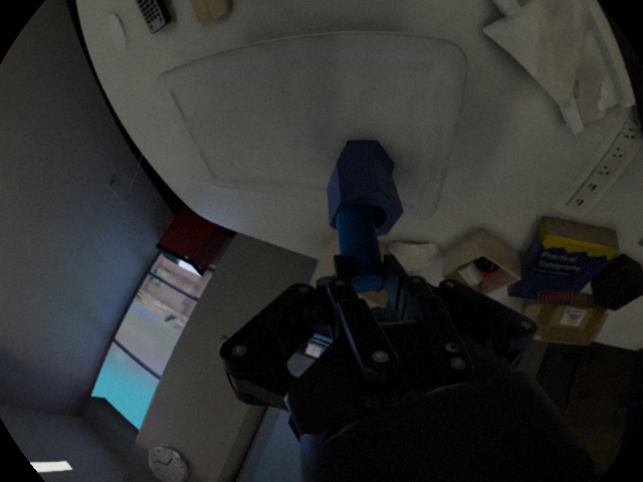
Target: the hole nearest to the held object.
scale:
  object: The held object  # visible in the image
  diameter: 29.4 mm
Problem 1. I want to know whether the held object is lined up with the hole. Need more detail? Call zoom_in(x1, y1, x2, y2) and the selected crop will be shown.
zoom_in(270, 160, 430, 320)
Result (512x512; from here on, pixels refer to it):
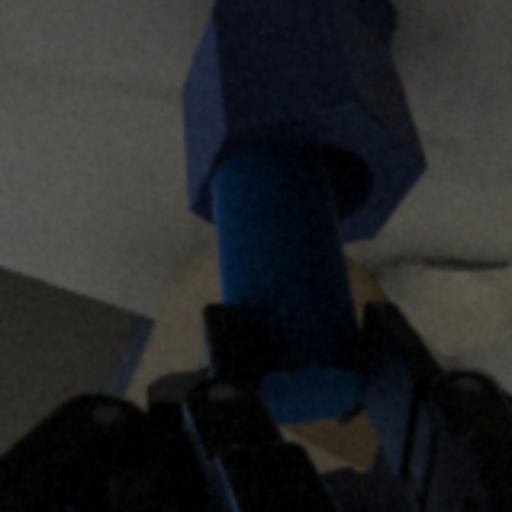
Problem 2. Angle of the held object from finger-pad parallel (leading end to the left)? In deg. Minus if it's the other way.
+1
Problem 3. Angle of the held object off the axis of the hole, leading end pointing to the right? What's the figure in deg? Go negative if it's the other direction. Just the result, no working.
0
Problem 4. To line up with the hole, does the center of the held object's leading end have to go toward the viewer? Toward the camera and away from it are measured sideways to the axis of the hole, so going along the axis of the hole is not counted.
No
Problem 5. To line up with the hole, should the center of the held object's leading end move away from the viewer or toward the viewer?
Away
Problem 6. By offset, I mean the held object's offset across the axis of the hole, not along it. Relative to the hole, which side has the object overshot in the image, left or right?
Left
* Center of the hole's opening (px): (308, 190)
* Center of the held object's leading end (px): (270, 181)
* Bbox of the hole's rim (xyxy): [242, 144, 373, 230]
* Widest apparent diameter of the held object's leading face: 118 px
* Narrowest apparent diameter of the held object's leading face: 74 px
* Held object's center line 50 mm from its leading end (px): (295, 360)
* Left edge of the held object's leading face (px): (212, 191)
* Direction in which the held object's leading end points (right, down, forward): [-0.04, -0.82, 0.56]
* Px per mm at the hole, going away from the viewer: 2.4
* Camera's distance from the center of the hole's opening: 20.9 cm
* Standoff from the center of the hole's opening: 0.18 cm
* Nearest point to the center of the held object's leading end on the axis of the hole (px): (309, 195)
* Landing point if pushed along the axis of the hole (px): (269, 176)
